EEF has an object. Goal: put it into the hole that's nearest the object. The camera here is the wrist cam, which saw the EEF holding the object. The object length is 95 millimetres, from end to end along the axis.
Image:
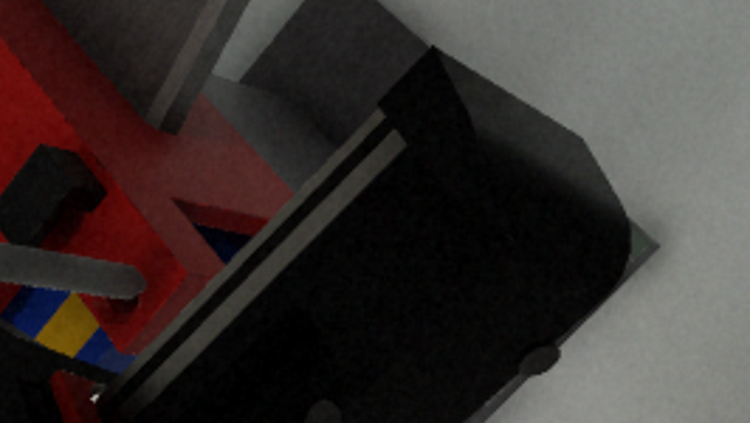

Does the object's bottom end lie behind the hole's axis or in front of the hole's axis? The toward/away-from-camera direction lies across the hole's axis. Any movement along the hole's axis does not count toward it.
In front
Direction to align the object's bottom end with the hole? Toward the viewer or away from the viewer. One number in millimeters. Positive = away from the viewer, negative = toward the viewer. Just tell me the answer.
+6.7
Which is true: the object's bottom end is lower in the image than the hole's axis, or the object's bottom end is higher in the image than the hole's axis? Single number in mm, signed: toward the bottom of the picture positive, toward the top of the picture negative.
-2.0
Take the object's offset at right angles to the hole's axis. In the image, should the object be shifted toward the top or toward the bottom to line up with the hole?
Toward the bottom
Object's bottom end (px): (142, 284)
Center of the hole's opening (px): (116, 292)
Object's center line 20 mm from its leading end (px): (72, 273)
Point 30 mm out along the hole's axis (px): (4, 277)
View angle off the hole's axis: 39°
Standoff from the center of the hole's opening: 1.3 mm
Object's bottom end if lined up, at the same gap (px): (112, 291)
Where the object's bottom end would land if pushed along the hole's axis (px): (147, 285)
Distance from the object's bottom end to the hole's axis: 7.0 mm
